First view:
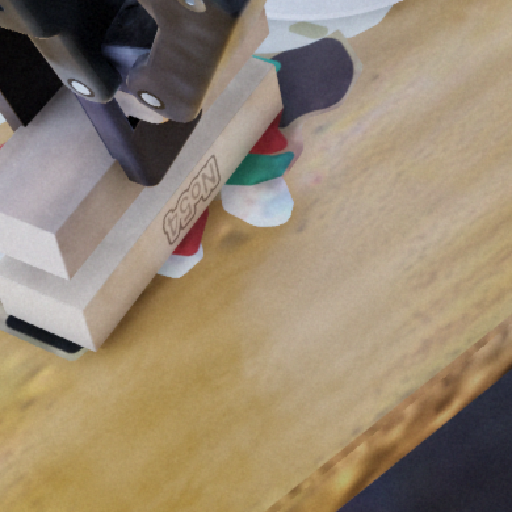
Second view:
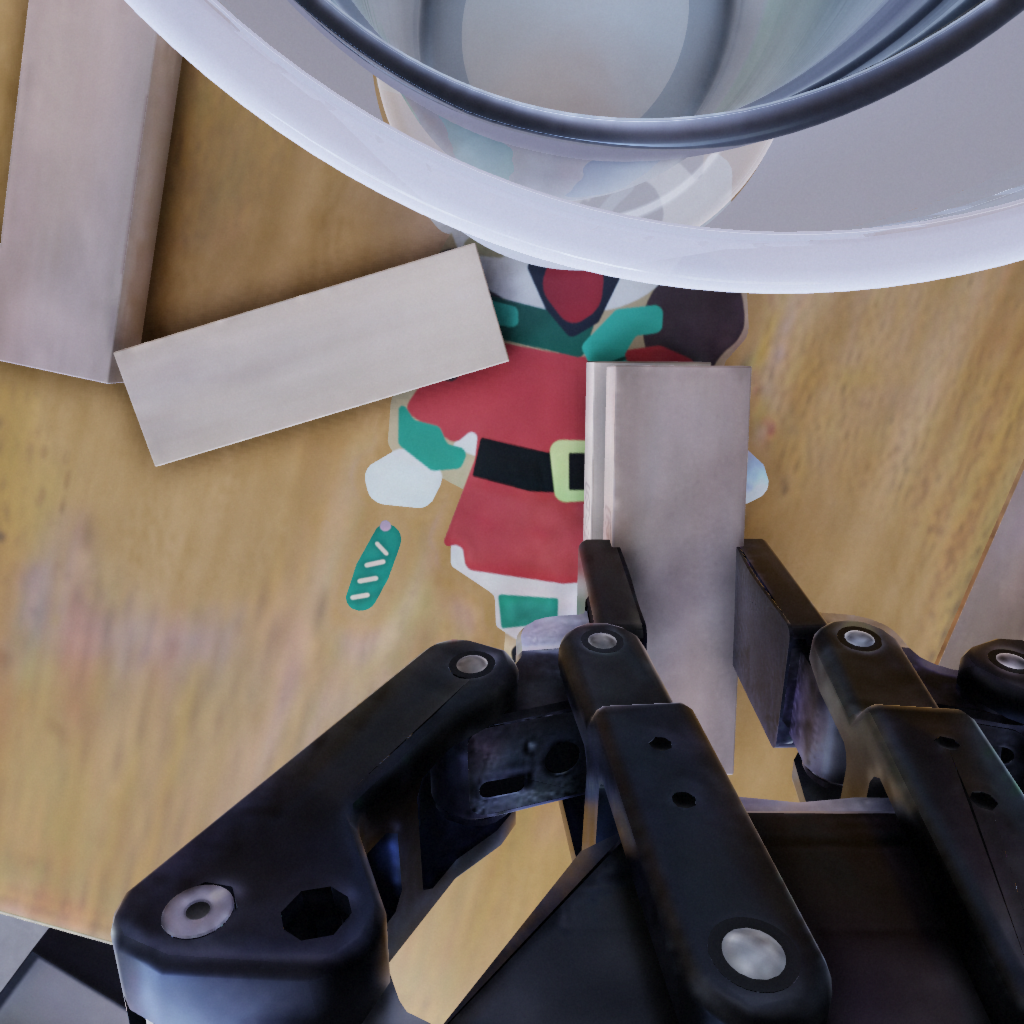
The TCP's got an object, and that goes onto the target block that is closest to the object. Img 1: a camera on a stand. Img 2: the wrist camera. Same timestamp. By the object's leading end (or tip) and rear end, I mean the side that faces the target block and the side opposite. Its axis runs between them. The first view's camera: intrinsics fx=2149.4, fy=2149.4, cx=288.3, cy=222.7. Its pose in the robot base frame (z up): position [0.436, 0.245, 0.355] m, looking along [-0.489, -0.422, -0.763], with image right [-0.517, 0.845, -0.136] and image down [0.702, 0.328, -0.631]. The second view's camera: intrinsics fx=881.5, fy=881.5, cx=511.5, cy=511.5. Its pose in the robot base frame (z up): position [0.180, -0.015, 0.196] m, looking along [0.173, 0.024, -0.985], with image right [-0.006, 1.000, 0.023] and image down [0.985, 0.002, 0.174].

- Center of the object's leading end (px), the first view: [127, 134]
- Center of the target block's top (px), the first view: [136, 165]
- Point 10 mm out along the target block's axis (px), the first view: [127, 134]
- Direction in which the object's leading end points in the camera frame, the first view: [0.14, 0.65, 0.75]
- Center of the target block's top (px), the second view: [647, 544]
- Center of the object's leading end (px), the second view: [663, 561]
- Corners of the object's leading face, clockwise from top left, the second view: [606, 366], [731, 366], [716, 744], [598, 744]
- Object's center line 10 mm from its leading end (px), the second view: [672, 572]
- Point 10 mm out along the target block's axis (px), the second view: [656, 554]
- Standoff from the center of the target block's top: 11.5 mm
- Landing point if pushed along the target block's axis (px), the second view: [652, 549]
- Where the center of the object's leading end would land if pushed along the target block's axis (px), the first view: [138, 170]
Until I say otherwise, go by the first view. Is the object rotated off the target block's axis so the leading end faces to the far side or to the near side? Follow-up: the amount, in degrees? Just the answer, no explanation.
1° to the near side
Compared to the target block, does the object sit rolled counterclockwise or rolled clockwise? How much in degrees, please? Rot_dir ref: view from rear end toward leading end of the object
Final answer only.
0°
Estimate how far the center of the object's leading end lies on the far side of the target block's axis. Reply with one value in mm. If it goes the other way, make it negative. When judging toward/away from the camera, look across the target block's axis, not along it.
-1.6
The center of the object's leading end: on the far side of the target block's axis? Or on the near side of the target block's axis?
Near side
